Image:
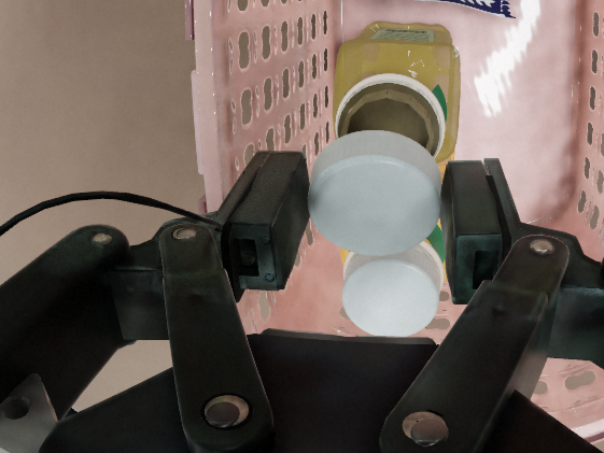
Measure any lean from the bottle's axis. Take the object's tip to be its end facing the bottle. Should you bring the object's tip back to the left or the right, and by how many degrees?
The right, 7°

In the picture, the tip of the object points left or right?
left

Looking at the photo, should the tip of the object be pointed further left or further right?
It should be pointed further right.

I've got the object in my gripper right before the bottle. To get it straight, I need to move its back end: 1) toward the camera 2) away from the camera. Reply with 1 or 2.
1

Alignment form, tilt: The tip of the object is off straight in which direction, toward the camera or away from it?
The tip is off straight by 17° toward the camera.

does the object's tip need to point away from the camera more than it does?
yes

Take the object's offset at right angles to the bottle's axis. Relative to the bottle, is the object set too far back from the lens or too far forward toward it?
Too far back from the lens, 3 mm.

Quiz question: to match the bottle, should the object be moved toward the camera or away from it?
Toward it

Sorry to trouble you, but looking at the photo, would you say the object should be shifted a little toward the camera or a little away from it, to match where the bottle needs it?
toward
